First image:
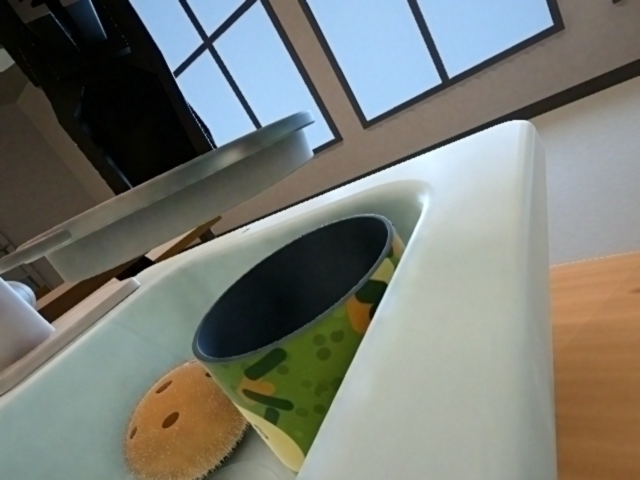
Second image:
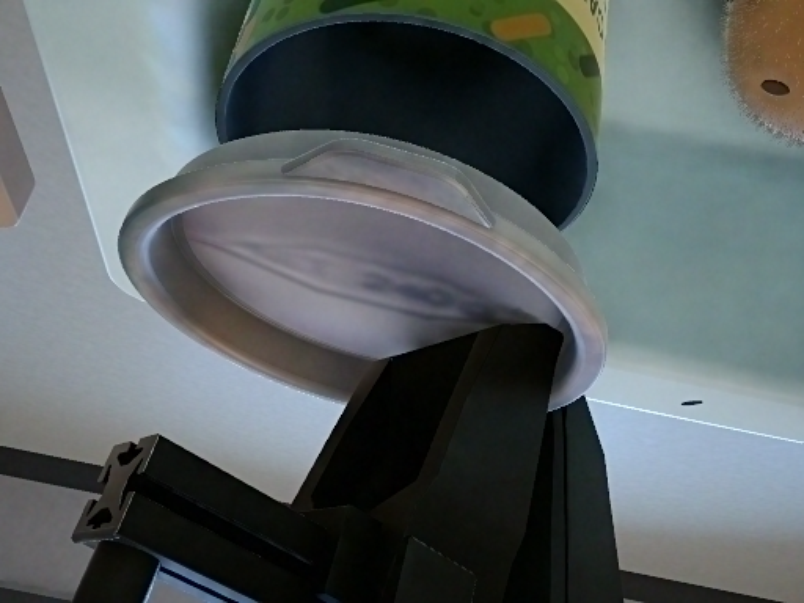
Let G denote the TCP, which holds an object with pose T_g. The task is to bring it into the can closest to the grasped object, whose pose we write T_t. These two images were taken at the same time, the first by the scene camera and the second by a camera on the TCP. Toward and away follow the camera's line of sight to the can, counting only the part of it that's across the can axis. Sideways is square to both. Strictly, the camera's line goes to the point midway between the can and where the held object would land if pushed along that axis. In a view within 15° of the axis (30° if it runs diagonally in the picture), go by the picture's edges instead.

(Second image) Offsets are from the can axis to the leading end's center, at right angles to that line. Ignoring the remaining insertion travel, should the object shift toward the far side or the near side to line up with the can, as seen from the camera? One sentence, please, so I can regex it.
It should shift toward the far side.
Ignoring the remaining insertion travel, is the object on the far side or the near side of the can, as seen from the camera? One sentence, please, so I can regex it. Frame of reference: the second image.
It is on the near side.
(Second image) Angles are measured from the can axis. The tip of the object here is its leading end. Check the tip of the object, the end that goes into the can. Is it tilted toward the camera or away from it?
Toward the camera
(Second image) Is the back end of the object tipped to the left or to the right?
left
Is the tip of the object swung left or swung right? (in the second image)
It's swung right.
